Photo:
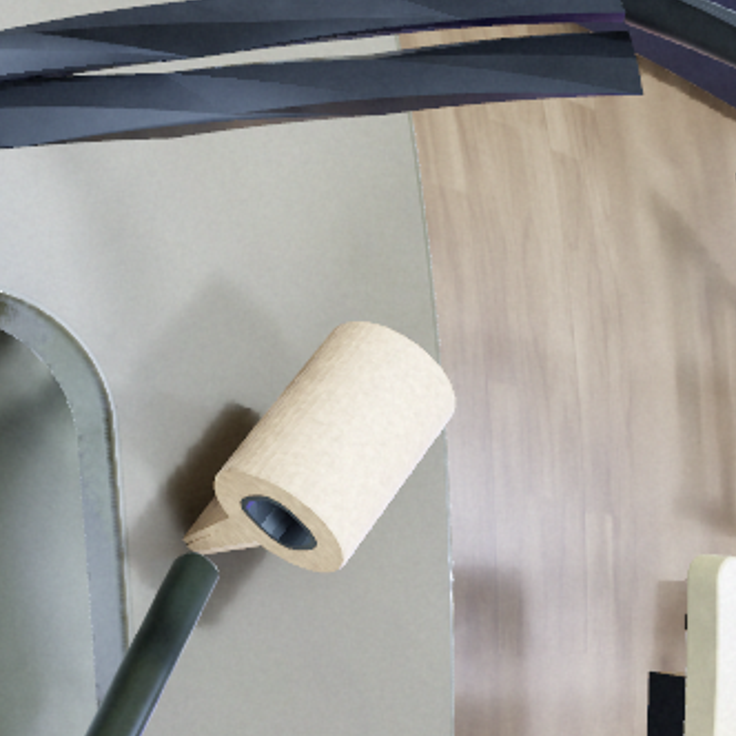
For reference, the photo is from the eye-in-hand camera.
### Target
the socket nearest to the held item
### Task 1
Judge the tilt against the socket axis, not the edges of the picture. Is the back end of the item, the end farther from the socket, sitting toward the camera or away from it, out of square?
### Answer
Toward the camera
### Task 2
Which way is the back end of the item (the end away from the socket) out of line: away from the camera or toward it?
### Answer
Toward it
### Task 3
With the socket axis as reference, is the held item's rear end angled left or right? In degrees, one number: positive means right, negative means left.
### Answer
8
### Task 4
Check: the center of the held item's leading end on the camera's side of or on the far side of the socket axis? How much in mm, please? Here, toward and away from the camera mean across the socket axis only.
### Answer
camera's side, 5.4 mm
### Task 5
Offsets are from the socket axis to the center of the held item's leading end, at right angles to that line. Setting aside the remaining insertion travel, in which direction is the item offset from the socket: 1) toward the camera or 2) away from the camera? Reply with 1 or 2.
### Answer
1
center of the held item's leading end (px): (198,564)
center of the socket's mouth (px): (278,523)
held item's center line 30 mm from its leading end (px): (134,691)
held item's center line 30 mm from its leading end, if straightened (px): (101,696)
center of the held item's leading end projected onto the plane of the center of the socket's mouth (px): (253,491)
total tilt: 21°
